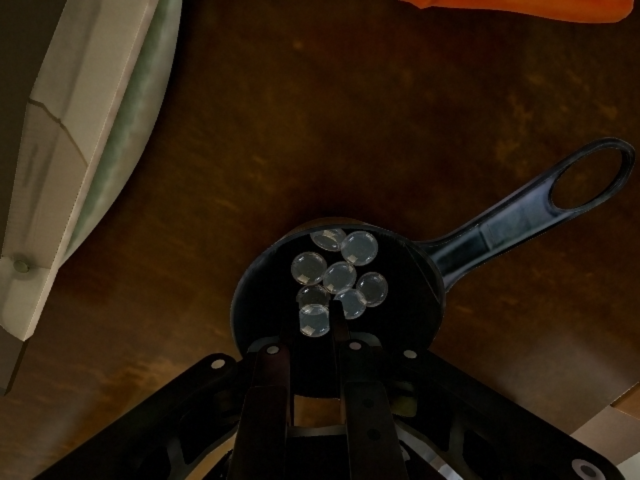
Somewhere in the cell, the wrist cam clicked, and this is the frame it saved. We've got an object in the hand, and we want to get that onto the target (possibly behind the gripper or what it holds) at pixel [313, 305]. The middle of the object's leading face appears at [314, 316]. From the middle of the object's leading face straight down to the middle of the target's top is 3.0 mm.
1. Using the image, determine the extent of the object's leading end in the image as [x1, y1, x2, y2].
[297, 302, 331, 330]
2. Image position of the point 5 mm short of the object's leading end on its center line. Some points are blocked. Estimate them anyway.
[314, 322]
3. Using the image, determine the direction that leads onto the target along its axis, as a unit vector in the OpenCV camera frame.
[-0.05, -0.38, 0.93]
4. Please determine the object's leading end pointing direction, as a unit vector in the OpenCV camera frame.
[-0.03, -0.36, 0.93]
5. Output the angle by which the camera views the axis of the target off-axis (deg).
35
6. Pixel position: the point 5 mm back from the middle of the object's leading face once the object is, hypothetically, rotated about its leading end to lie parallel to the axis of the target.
[314, 322]
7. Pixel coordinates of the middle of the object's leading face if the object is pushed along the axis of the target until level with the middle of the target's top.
[314, 312]
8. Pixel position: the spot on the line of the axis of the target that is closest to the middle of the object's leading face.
[314, 308]
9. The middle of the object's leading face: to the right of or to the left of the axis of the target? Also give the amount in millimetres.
0.1 mm right
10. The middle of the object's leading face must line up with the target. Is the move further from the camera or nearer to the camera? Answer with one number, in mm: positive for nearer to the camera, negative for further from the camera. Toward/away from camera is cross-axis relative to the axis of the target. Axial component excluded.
4.8
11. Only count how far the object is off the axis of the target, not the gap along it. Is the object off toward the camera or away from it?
away
